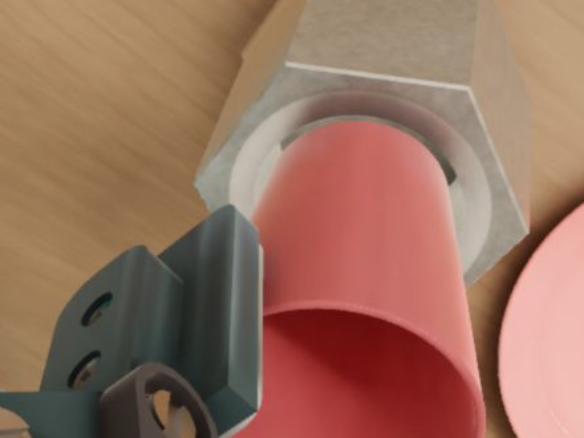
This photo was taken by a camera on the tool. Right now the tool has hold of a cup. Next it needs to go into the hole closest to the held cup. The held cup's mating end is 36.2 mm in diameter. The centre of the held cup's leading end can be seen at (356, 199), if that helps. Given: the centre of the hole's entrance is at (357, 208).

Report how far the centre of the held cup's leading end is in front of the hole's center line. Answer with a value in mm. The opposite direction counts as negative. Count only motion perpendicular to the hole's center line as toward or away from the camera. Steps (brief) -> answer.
Leading end at (356, 199), hole at (357, 208)
Gap along the axis ≈ 7.6 mm
Pushed straight in, it lands at (361, 175)
Its miss has a component of 33.4 px toward the viewer
Scale that way ≈ 4.75 px/mm
Offset = 33.4 / 4.75 = 7.0 mm
=> 7.0
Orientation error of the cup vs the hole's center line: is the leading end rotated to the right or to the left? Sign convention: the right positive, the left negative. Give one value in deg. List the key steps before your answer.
Leading end at (356, 199)
50 mm back along its center line: (330, 404)
If it were straight, that would be at (313, 399)
The difference has a component of 17.6 px to the right
At about 7.29 px/mm, that's 17.6 / 7.29 = 2.4 mm
Its rear end leans asin(2.4 / 50) = 3° that way, so its leading end points to the left
=> -3
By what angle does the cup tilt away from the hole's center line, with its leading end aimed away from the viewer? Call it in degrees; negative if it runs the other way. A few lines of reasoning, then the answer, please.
Leading end at (356, 199)
50 mm back along its center line: (330, 404)
If it were straight, that would be at (313, 399)
The difference has a component of 1.5 px away from the viewer
At about 5.21 px/mm, that's 1.5 / 5.21 = 0.3 mm
Its rear end leans asin(0.3 / 50) = 0° that way
=> 0
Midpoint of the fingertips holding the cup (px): (281, 391)
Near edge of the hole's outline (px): (376, 117)
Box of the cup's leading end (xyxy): [266, 119, 449, 272]
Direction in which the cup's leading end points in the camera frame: [0.16, -0.66, 0.74]
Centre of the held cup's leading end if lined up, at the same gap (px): (351, 233)
